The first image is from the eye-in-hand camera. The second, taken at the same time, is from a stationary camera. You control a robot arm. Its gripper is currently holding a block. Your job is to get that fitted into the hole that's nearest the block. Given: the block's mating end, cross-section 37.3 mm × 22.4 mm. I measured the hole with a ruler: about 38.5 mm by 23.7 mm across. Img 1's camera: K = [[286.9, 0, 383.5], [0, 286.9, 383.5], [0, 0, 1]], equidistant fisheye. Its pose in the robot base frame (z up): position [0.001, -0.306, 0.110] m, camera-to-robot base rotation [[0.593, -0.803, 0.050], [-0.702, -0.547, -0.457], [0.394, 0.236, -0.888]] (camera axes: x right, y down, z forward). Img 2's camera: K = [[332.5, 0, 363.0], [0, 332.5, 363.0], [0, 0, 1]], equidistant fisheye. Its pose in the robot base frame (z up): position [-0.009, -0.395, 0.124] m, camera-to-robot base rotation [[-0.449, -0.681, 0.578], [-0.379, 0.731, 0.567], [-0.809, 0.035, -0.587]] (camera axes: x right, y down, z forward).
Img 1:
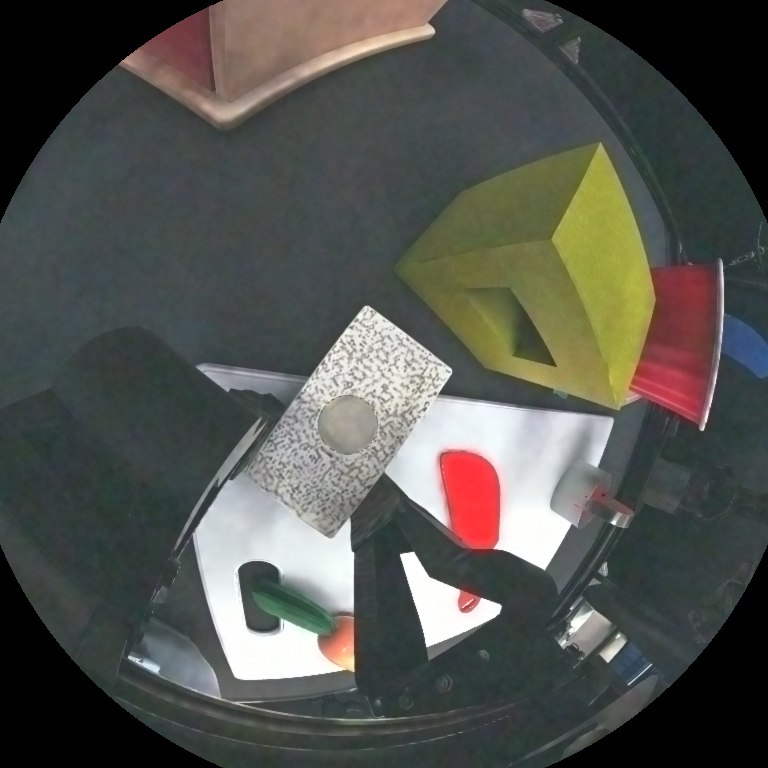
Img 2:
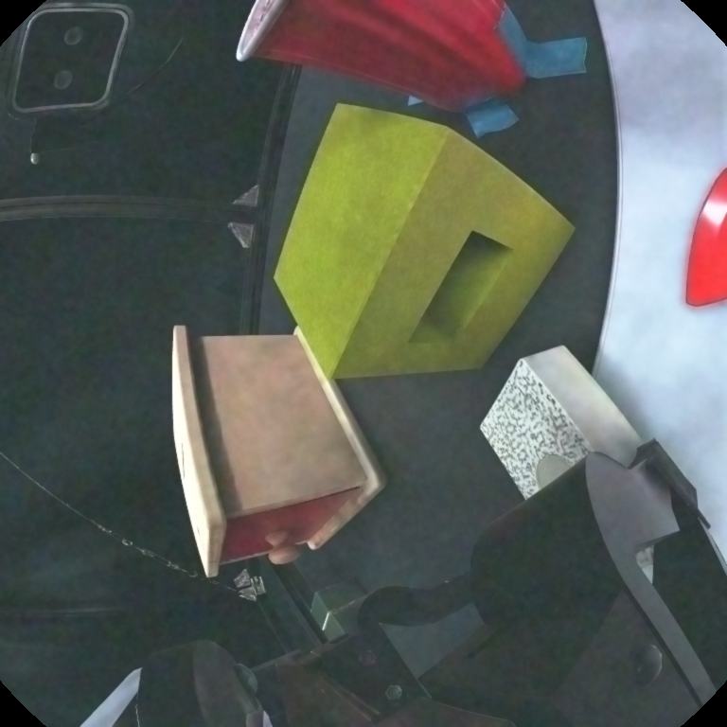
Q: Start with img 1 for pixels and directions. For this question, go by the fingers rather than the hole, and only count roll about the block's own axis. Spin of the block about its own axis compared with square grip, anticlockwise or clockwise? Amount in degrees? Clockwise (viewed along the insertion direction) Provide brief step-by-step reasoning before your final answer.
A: Across its leading end, its midline runs from [361, 312] to [441, 372]
Square in the fingers, that would run from [363, 310] to [437, 372]
So it's rolled about 10° anticlockwise
Final answer: 10° anticlockwise
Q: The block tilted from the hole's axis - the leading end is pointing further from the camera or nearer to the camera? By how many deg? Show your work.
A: Leading end at [402, 342]
50 mm back along its center line: [322, 457]
If it were straight, that would be at [321, 453]
The difference has a component of 3.1 px nearer to the camera
At about 0.84 px/mm, that's 3.1 / 0.84 = 3.7 mm
Its rear end leans asin(3.7 / 50) = 4° that way, so its leading end points further from the camera
Final answer: 4° further
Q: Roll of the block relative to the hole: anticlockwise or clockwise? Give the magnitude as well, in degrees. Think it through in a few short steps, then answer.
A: Across its leading end, its midline runs from [361, 312] to [441, 372]
Matched to the hole, that would run from [366, 309] to [433, 371]
So it's rolled about 19° anticlockwise
Final answer: 19° anticlockwise
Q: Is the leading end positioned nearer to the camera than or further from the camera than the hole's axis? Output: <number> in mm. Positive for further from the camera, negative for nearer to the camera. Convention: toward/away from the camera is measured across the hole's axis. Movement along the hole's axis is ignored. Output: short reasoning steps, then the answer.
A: Img 1: leading end at [402, 342], hole at [511, 328]
Img 2: leading end at [520, 387], hole at [463, 294]
Let g be the gap along the axis, d the offset away from img 1's camera, and s the offset to the right in img 1
s ≈ -28.5 mm
In img 1 it looks 24.7 mm out along the axis: 0.89 g + 0.44 d + 0.07 s = 24.7
In img 2 it looks 9.1 mm across the axis (down is positive): -0.79 d - 0.61 s = 9.1
Solving: g = 24.8 mm, d = 10.5 mm
Final answer: 10.5
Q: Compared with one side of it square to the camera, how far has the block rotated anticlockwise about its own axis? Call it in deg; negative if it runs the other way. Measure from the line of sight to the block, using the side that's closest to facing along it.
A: -7
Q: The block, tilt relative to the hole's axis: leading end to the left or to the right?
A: left
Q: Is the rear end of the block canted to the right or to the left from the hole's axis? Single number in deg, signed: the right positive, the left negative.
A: 2
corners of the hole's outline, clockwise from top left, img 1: [458, 288], [510, 287], [558, 367], [511, 356]
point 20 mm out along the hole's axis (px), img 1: [481, 374]
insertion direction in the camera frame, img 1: [0.59, -0.80, 0.05]
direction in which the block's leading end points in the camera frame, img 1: [0.56, -0.82, 0.13]
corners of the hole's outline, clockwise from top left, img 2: [471, 229], [514, 250], [455, 343], [406, 342]
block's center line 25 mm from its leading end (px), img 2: [563, 443]
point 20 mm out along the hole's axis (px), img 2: [507, 337]
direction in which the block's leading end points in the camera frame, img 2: [-0.38, -0.69, 0.62]
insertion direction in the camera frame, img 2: [-0.45, -0.68, 0.58]
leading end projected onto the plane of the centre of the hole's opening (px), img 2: [477, 341]
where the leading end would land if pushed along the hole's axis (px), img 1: [440, 292]
